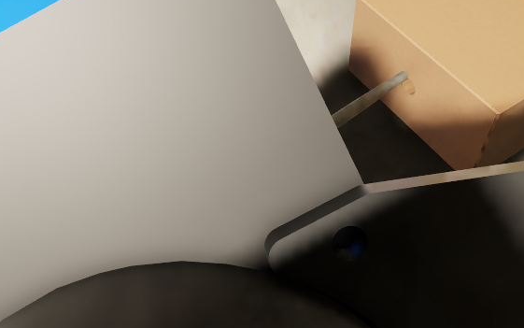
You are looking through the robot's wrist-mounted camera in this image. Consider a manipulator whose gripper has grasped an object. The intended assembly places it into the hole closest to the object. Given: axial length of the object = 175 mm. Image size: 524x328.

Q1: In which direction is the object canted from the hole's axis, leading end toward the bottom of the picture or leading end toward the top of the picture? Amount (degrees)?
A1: 4° up
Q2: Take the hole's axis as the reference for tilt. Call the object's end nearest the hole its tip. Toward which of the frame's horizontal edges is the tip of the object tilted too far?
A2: Toward the top edge
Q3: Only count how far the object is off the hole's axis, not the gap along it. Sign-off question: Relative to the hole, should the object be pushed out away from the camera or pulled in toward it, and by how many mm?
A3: Out away from the camera, 2.6 mm
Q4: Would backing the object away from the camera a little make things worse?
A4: No
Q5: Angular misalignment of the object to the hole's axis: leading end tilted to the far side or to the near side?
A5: Far side
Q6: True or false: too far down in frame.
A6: False
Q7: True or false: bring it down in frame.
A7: True
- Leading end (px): (404, 75)
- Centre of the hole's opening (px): (408, 86)
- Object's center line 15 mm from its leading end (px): (370, 98)
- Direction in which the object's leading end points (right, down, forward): [0.79, -0.52, 0.33]
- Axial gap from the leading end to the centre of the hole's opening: 1.0 mm
